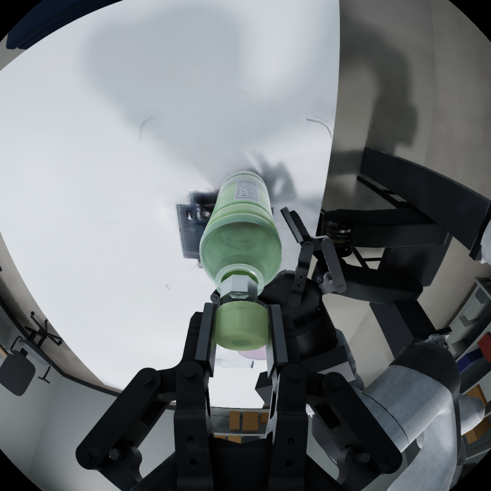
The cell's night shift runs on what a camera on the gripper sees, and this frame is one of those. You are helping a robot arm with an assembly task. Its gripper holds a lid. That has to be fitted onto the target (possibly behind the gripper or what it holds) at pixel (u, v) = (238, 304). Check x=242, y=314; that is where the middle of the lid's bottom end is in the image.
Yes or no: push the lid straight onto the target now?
No. Tilt the lid's back end 12° closer to the camera, pivoting on its leading end. Shift the lid 2.2 mm left. Then push it straight on.
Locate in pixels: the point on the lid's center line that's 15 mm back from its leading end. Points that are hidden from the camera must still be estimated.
x=241, y=338
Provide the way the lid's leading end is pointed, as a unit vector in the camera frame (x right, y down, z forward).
[0.01, -0.69, 0.73]
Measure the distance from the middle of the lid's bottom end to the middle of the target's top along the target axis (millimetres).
7.4 mm
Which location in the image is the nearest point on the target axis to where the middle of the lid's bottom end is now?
x=238, y=314
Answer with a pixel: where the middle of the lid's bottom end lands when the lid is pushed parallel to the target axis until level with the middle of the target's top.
x=242, y=304
